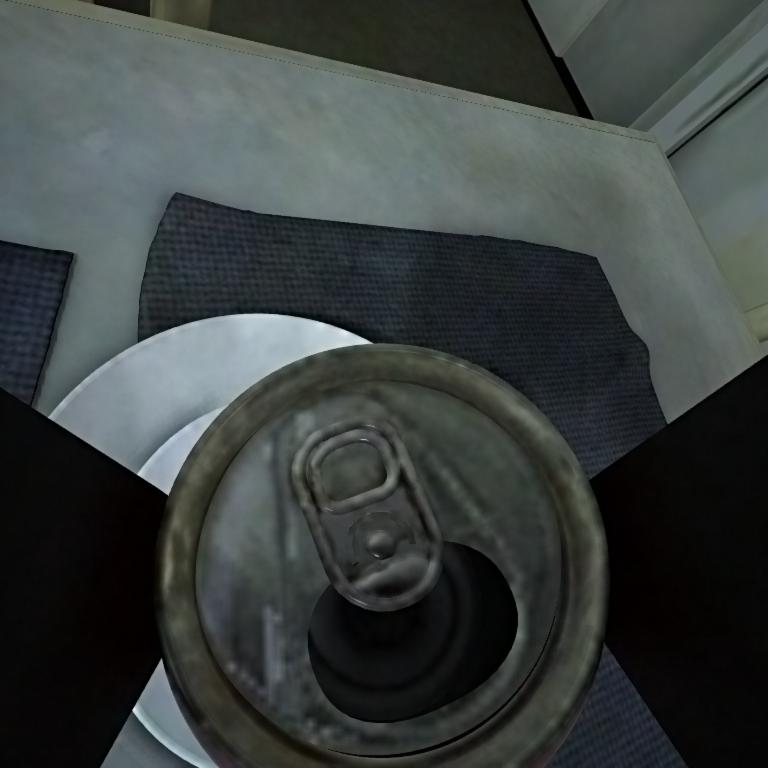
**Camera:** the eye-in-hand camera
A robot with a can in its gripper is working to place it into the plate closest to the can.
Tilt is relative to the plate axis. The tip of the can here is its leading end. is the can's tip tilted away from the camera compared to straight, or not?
yes
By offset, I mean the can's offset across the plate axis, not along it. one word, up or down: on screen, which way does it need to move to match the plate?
up
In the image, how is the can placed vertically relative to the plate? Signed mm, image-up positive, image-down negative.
-25 mm
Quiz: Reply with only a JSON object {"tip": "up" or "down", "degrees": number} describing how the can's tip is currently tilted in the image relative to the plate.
{"tip": "down", "degrees": 7}
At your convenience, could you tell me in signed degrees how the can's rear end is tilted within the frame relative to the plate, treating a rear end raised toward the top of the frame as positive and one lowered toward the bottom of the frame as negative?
+7°
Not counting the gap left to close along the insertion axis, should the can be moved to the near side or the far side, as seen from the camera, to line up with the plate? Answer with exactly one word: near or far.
near
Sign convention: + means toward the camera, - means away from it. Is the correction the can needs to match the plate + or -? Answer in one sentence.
The correction is +.
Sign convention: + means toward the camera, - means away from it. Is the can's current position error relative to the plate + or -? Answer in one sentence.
The error is -.
